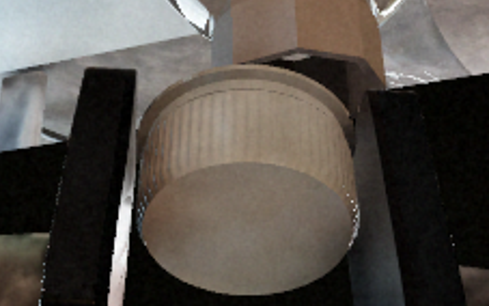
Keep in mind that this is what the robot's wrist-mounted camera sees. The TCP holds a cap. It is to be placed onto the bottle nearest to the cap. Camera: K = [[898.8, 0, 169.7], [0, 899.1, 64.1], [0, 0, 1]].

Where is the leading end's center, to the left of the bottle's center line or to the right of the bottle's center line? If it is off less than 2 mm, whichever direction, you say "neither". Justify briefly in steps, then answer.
Leading end at [245, 145], bottle at [298, 93]
Gap along the axis ≈ 7.1 mm
Pushed straight on, it lands at [243, 100]
Its miss has a component of 54.9 px left
Scale that way ≈ 7.02 px/mm
Offset = 54.9 / 7.02 = 7.8 mm
=> left
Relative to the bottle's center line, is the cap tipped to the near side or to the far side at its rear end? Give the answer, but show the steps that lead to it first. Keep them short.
If it were straight, the cap would be seen about 64° from end-on
It's seen about 46° from end-on
Its rear end leans 64 - 46 = 18° to the near side, so its leading end points to the far side
=> near side
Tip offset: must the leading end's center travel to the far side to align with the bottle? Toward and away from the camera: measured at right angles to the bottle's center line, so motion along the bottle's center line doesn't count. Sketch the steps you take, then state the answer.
Leading end at [245, 145], bottle at [298, 93]
Gap along the axis ≈ 7.1 mm
Pushed straight on, it lands at [243, 100]
Its miss has a component of 4.9 px to the far side
Scale that way ≈ 3.34 px/mm
Offset = 4.9 / 3.34 = 1.5 mm
=> no
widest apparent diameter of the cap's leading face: 219 px
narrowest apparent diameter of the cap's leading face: 152 px
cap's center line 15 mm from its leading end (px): [246, 230]
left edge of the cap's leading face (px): [137, 149]
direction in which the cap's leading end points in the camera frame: [0.05, -0.65, 0.75]
